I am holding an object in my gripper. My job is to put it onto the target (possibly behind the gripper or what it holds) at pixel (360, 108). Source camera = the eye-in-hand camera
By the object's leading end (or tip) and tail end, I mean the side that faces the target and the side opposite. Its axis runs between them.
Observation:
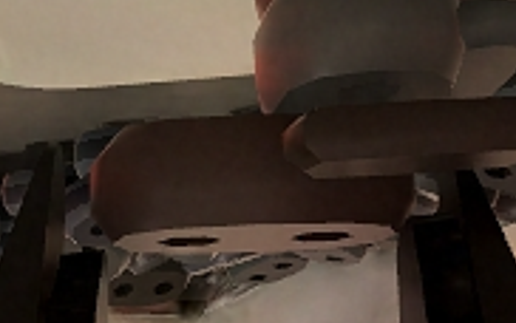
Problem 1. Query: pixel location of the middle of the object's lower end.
(252, 134)

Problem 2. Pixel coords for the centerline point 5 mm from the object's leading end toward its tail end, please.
(254, 206)

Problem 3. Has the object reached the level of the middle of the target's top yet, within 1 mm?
Yes

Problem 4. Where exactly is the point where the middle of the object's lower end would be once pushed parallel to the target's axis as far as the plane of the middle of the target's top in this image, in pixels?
(251, 125)

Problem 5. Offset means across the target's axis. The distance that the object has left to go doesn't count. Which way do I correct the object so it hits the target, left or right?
right

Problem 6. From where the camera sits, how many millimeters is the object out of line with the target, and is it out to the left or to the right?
8 mm, to the left

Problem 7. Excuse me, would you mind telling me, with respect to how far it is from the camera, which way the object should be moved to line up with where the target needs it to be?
Nearer the camera

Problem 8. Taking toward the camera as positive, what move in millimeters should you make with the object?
2 mm

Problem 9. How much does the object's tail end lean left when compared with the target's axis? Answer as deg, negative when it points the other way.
1

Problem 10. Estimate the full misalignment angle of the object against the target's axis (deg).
1
